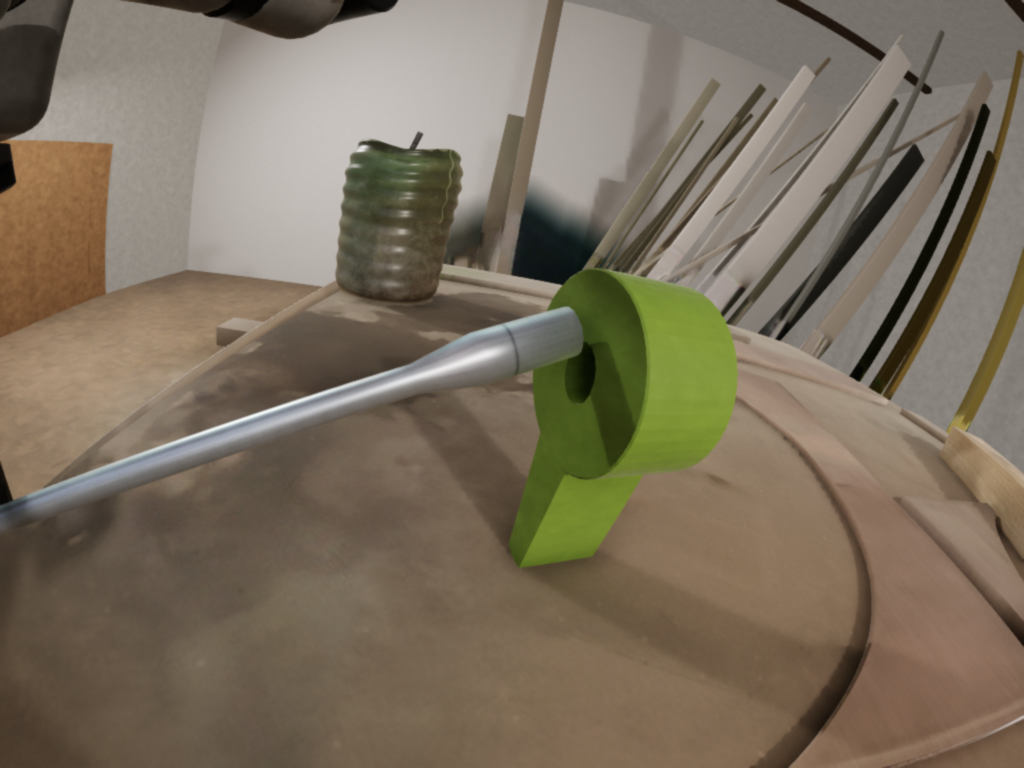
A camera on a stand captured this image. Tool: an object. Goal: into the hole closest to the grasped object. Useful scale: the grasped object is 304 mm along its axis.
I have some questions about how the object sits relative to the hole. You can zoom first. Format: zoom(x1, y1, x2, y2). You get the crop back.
zoom(400, 220, 650, 470)
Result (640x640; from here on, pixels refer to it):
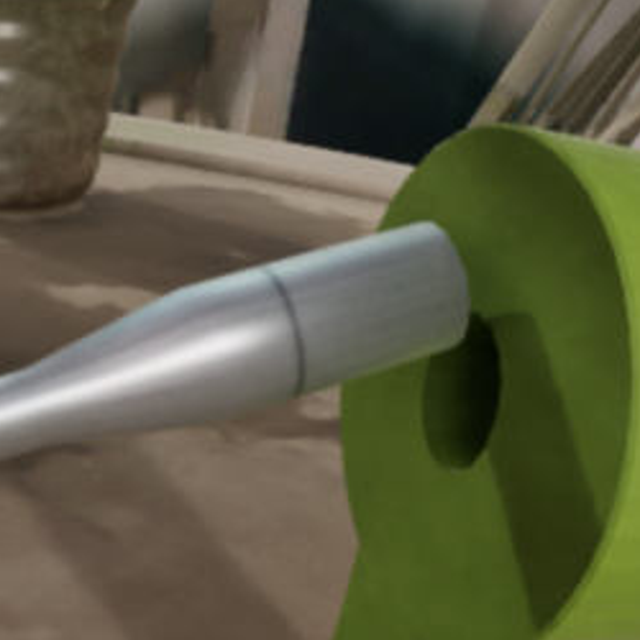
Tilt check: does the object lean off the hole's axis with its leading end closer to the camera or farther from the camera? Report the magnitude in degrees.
1° closer
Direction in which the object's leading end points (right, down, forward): [0.89, -0.32, 0.34]
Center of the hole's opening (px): (459, 392)
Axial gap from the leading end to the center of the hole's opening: 5.0 mm
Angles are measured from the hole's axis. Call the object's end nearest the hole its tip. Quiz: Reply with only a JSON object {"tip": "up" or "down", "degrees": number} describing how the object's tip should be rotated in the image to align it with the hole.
{"tip": "down", "degrees": 21}
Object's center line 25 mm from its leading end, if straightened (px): (234, 264)
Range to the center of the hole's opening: 14.2 cm
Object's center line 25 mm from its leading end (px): (241, 349)
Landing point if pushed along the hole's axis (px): (475, 288)
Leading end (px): (438, 284)
